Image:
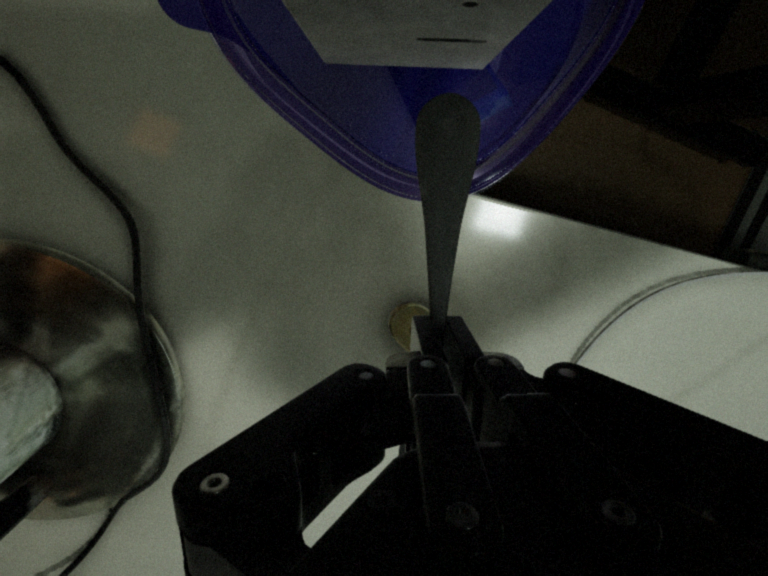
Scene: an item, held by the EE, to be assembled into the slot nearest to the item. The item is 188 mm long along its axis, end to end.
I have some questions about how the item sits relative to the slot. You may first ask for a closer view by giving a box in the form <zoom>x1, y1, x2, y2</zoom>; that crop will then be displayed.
<zoom>230, 0, 660, 430</zoom>
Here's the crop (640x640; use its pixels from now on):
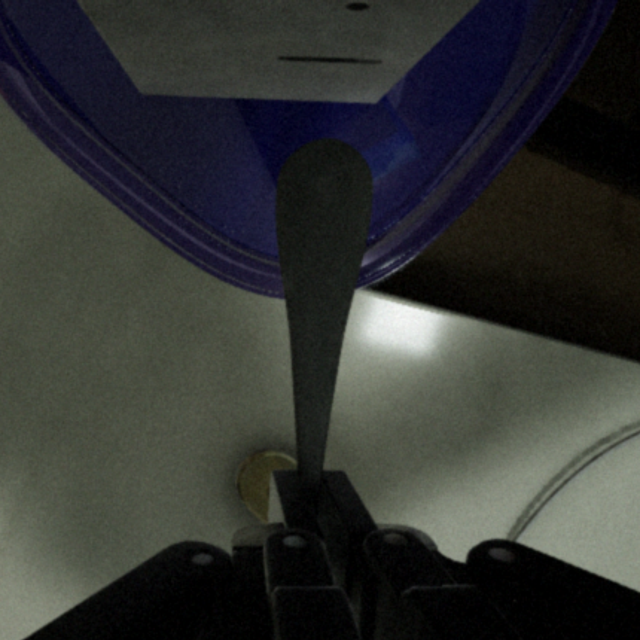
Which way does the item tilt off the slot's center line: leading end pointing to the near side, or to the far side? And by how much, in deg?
2 deg to the far side
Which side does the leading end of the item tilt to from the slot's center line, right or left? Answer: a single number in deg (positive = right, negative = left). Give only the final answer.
-1
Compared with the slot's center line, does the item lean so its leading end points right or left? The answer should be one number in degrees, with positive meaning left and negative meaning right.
1
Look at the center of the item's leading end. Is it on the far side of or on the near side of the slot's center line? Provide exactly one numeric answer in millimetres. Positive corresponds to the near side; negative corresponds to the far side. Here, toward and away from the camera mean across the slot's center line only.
5.4
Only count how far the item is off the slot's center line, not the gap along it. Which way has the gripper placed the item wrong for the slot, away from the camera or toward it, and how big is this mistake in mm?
Toward the camera, 5.4 mm.
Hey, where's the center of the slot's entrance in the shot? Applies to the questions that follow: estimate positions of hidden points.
(330, 60)
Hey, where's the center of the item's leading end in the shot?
(327, 138)
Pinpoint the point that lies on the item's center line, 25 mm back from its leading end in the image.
(321, 253)
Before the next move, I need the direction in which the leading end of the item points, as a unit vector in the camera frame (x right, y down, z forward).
[0.02, -0.97, -0.25]
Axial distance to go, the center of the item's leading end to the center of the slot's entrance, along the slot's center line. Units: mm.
16.9 mm
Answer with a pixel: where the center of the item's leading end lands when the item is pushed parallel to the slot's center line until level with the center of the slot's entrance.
(333, 53)
